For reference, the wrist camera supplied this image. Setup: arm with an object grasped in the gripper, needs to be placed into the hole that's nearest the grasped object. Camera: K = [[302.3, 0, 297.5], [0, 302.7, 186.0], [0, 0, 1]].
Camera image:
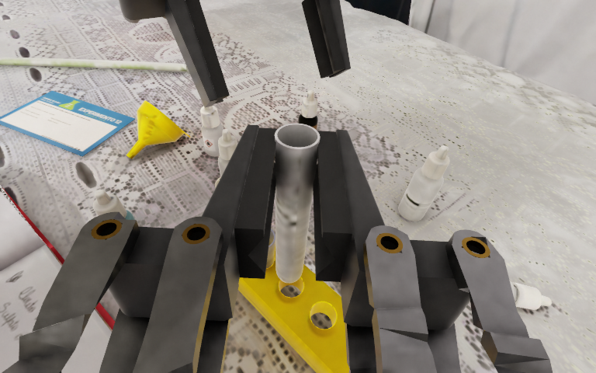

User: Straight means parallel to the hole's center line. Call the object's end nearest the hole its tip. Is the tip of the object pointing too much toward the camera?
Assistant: Yes
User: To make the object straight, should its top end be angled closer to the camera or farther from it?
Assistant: It should be angled closer to the camera.
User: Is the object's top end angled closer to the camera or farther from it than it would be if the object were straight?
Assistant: It's angled farther from the camera.
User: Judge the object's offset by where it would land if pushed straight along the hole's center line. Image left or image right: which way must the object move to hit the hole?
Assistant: Image right
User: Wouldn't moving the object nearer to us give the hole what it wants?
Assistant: No
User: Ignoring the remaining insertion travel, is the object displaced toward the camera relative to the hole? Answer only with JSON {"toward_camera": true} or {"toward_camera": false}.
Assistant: {"toward_camera": true}
